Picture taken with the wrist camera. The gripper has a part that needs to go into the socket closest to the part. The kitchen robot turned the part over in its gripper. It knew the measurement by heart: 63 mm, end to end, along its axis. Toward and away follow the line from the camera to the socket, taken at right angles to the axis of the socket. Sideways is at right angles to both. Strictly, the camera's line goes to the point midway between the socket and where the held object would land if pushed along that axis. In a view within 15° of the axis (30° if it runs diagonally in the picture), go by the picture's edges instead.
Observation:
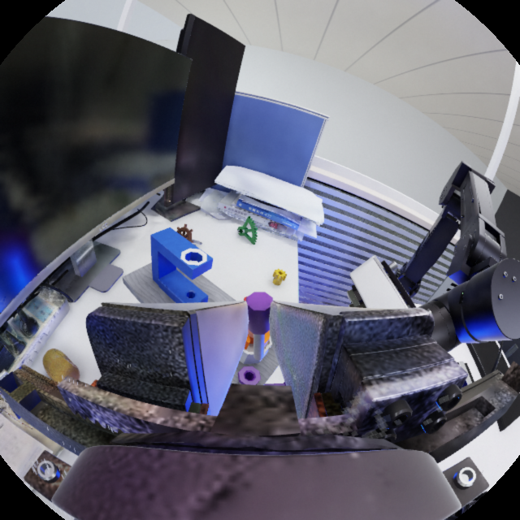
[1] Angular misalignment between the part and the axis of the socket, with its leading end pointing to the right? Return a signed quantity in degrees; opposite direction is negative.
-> +12
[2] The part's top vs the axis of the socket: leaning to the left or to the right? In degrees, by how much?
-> Left, 12 degrees
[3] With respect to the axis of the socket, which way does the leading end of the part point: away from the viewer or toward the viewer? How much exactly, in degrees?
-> Away, 7 degrees
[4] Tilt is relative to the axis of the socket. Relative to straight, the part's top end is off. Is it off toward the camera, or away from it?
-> toward
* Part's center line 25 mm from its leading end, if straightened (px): (268, 340)
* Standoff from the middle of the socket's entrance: 30.0 mm
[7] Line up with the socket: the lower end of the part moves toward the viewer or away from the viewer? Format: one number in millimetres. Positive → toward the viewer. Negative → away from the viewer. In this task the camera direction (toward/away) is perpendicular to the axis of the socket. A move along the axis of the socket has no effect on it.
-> +1.4
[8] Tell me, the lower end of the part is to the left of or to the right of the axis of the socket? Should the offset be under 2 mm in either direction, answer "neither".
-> neither
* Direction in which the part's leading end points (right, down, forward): [-0.01, 0.80, 0.61]
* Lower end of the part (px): (258, 358)
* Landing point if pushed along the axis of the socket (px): (249, 373)
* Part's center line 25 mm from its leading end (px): (258, 340)
